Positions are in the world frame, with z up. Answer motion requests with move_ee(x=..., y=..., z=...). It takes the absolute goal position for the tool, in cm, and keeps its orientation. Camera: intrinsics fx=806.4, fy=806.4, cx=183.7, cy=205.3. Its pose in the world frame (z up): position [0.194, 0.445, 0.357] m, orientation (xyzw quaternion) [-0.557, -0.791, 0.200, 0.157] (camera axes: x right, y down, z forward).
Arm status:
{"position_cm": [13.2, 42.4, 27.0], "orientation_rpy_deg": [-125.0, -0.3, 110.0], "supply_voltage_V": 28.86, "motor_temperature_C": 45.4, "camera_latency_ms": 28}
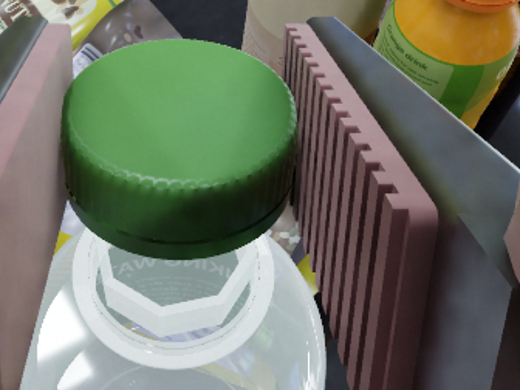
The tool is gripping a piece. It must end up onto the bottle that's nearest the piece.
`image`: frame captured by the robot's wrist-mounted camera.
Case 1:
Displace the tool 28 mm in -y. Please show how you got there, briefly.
Now at [13.2, 42.4, 27.0]
Move by [0.0, -2.8, 0.0]
x: 13.2 + 0.0 = 13.2
y: 42.4 - 2.8 = 39.6
z: 27.0 + 0.0 = 27.0
=> move_ee(x=13.2, y=39.6, z=27.0)
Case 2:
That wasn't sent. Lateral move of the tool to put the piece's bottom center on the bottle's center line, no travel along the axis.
move_ee(x=13.4, y=42.4, z=27.0)
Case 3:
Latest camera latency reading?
28 ms
